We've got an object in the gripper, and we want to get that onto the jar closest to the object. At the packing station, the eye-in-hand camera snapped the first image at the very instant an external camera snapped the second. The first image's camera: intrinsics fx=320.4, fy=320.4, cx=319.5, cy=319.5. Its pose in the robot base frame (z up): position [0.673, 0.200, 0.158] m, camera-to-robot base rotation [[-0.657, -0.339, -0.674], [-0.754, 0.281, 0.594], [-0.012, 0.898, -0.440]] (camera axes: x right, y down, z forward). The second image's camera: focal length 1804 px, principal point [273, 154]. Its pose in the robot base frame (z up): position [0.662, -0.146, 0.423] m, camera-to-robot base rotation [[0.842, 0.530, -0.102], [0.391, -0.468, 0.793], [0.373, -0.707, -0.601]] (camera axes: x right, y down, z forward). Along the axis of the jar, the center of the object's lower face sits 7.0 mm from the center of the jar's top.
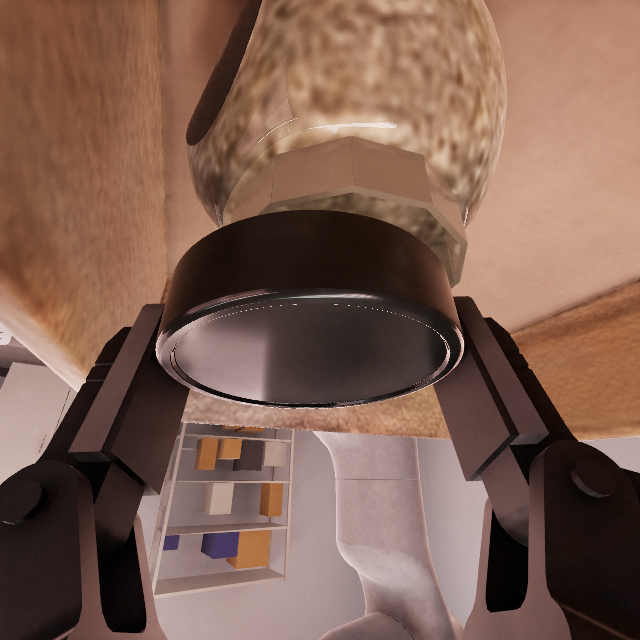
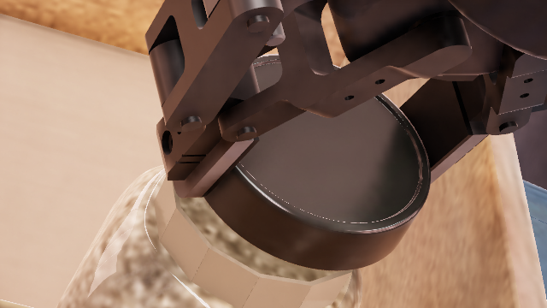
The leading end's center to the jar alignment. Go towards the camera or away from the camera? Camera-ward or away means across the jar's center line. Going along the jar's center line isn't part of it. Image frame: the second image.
Towards

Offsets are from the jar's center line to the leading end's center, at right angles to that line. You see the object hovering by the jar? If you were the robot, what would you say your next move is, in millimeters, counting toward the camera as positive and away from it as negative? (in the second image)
+7.7 mm

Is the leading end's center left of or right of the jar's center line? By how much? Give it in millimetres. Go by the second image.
3.8 mm right

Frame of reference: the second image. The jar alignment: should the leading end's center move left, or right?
Left

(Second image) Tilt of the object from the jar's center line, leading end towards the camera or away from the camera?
Away
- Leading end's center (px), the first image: [311, 310]
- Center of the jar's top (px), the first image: [343, 281]
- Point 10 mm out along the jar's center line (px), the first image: [344, 316]
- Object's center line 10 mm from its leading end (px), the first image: [311, 346]
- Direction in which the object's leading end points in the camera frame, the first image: [-0.02, -0.87, 0.49]
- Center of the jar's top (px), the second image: [269, 204]
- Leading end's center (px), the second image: [299, 178]
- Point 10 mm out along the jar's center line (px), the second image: [283, 179]
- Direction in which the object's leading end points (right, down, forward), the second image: [-0.36, 0.66, 0.65]
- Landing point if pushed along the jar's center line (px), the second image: [289, 196]
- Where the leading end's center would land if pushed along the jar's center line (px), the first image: [312, 287]

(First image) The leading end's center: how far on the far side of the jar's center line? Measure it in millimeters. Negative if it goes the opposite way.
2.9

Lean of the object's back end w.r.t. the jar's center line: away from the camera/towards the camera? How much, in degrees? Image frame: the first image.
3° towards

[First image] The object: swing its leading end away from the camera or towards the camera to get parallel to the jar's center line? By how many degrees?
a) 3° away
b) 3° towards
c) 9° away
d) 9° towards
b
